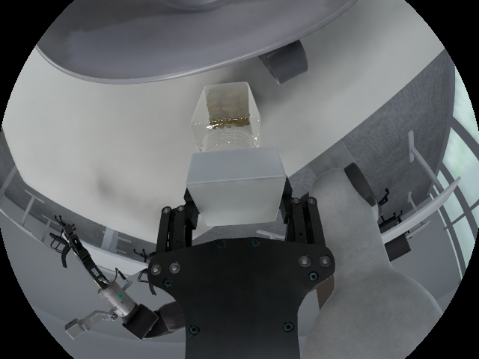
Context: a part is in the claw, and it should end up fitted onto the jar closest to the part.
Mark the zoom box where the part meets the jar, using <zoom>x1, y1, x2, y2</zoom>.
<zoom>140, 80, 280, 220</zoom>
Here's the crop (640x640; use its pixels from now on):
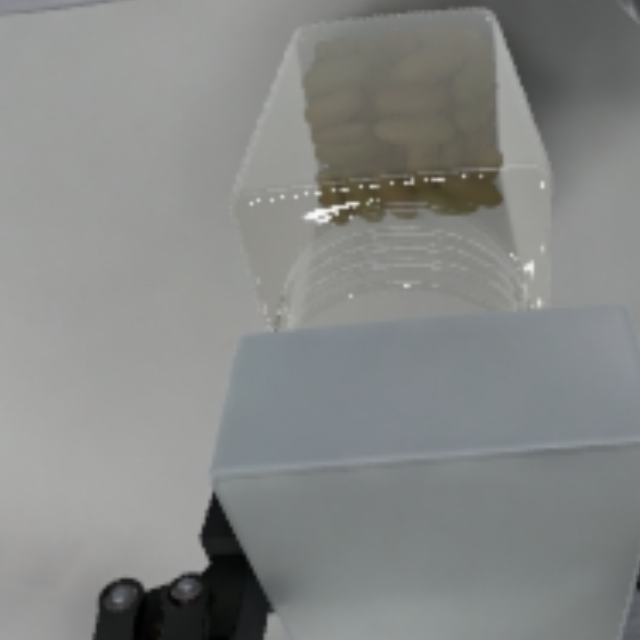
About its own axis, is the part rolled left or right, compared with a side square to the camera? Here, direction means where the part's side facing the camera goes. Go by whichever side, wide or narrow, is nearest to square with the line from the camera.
left
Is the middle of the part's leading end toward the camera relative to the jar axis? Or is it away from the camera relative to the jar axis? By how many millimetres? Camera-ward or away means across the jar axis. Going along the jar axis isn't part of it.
away, 4.9 mm
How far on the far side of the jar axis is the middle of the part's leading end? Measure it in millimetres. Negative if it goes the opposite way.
4.9
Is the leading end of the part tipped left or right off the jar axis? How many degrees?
0°
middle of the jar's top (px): (404, 390)
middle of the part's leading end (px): (444, 448)
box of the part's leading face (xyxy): [232, 302, 631, 552]
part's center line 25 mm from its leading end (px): (451, 577)
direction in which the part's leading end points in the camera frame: [-0.05, -0.76, 0.65]
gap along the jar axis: 9.1 mm
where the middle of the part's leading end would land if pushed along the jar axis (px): (442, 408)
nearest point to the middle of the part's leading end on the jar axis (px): (405, 430)
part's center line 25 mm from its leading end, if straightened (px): (452, 577)
